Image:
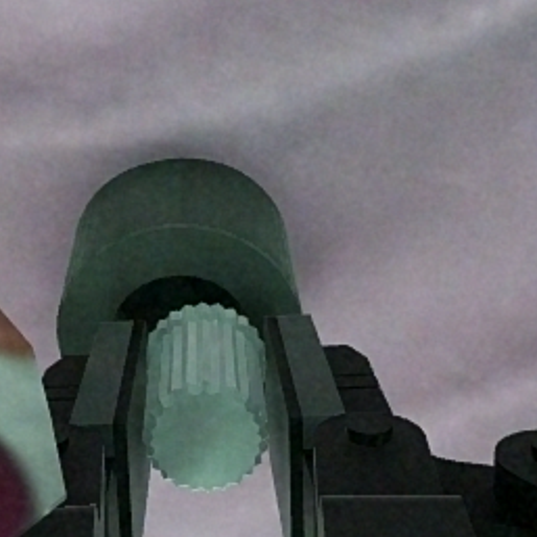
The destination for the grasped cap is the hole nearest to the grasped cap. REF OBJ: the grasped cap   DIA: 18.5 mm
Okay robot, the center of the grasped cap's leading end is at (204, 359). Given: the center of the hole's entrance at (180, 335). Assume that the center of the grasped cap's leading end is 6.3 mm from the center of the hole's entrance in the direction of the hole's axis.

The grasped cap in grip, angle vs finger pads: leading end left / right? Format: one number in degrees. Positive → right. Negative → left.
0

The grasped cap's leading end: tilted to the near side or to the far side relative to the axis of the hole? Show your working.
Leading end at (204, 359)
20 mm back along its center line: (205, 428)
If it were straight, that would be at (206, 445)
The difference has a component of 16.7 px to the near side
At about 6.09 px/mm, that's 16.7 / 6.09 = 2.7 mm
Its rear end leans asin(2.7 / 20) = 8° that way, so its leading end points to the far side
=> far side
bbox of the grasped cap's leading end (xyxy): [142, 302, 266, 414]
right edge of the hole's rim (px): (249, 334)
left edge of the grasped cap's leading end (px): (142, 359)
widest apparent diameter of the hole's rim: 139 px
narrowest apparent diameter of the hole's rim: 117 px
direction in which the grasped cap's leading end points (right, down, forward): [-0.02, -0.28, 0.96]
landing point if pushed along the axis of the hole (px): (203, 335)
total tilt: 8°
